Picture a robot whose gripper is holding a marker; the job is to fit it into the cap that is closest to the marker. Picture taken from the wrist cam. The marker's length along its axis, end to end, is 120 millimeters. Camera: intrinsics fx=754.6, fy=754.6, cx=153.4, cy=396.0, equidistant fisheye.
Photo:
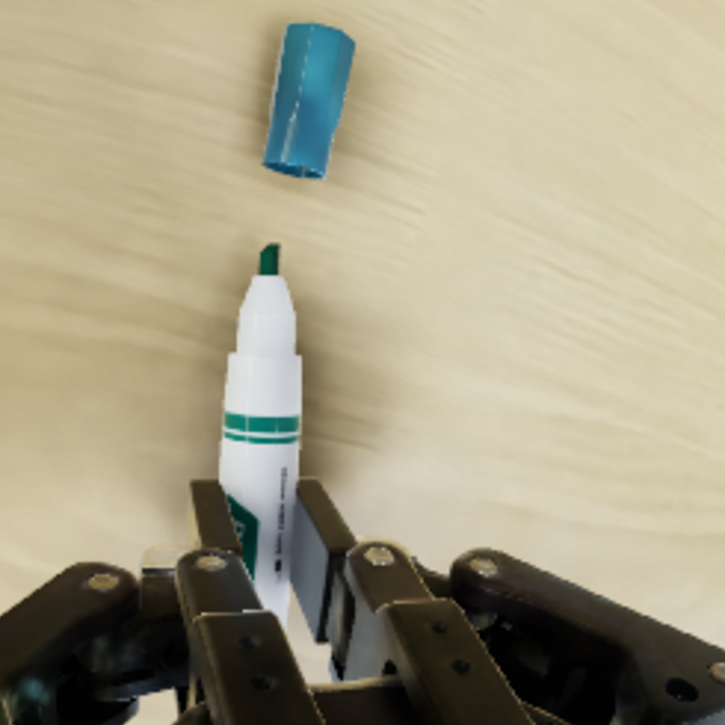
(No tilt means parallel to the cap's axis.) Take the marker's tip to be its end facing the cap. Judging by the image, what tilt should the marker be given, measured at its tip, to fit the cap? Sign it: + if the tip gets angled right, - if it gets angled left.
10°
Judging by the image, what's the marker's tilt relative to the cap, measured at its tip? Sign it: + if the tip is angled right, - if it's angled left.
-10°
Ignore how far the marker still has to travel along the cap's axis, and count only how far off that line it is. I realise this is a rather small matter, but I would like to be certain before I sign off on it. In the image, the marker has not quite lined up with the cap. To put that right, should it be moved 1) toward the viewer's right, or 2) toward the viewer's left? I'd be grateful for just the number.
1
